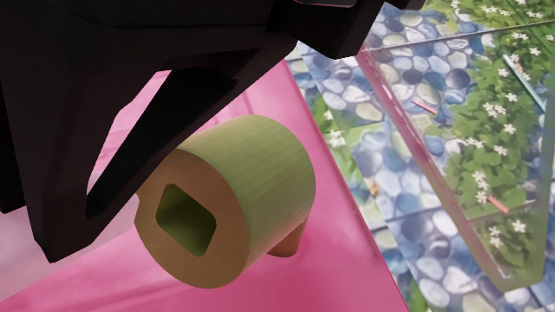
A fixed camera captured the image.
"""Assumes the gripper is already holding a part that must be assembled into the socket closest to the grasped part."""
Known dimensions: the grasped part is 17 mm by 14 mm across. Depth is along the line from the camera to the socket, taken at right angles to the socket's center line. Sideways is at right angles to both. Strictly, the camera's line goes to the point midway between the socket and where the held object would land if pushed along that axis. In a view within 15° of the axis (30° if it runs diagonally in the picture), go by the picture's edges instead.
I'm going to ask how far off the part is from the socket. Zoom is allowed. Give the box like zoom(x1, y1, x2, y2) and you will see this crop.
zoom(0, 12, 300, 312)
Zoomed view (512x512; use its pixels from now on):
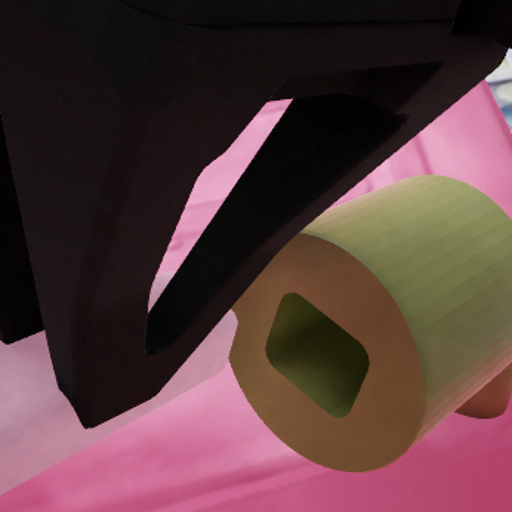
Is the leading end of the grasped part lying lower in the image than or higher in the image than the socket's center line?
higher
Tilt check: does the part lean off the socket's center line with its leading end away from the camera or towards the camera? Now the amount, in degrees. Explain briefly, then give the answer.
Leading end at [204, 317]
30 mm back along its center line: [51, 389]
If it were straight, that would be at [48, 391]
The difference has a component of 3.6 px towards the camera
At about 3.55 px/mm, that's 3.6 / 3.55 = 1.0 mm
Its tail end leans asin(1.0 / 30) = 2° that way, so its leading end points away from the camera
Answer: 2° away
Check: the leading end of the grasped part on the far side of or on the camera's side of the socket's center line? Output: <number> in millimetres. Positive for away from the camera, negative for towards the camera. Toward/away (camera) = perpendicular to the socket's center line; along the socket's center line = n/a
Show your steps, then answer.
Leading end at [204, 317], socket at [315, 355]
Gap along the axis ≈ 14.8 mm
Pushed straight in, it lands at [263, 289]
Its miss has a component of 14.0 px away from the camera
Scale that way ≈ 3.63 px/mm
Offset = 14.0 / 3.63 = 3.9 mm
Answer: +3.9
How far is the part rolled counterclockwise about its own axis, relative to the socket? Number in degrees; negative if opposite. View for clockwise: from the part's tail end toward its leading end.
+2
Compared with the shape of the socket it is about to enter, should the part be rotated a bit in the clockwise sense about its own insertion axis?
Yes
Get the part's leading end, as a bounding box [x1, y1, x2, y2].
[164, 263, 246, 371]
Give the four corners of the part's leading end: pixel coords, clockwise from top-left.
[178, 263], [246, 313], [229, 371], [164, 321]
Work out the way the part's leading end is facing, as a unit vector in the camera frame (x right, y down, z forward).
[0.48, -0.28, 0.83]
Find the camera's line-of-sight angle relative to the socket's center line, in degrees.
48
